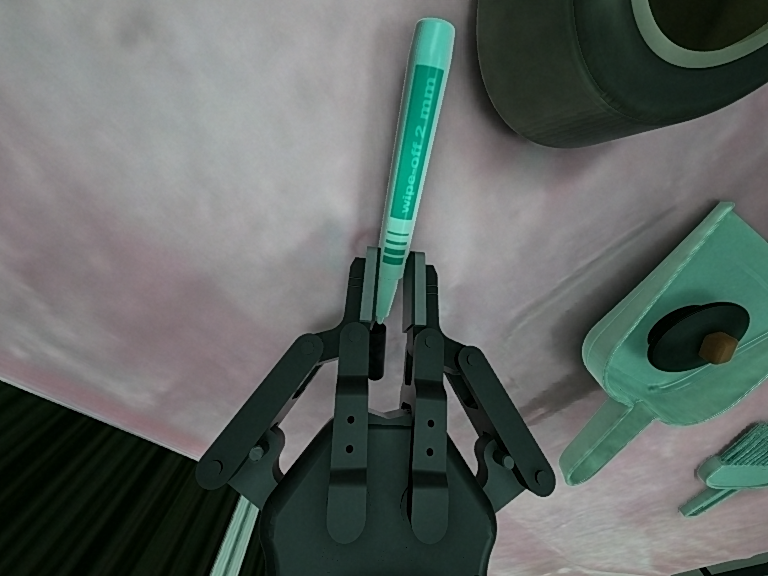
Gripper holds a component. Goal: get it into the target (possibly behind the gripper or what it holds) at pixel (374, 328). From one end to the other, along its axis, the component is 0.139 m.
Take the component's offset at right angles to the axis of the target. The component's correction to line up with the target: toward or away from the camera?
Away
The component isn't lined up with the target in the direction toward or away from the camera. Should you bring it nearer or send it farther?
Farther
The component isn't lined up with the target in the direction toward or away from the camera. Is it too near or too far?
Too near
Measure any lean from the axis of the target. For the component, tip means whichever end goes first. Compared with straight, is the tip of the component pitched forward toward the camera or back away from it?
The tip is pitched back away from the camera.
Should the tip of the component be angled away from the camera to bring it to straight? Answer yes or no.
no
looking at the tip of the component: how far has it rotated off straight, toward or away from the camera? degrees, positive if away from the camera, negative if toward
+3°
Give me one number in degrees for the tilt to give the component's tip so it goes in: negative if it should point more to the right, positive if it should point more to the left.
-9°
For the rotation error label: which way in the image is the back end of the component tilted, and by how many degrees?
Right, 9°
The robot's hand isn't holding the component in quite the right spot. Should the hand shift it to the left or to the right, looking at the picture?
It should shift it to the left.
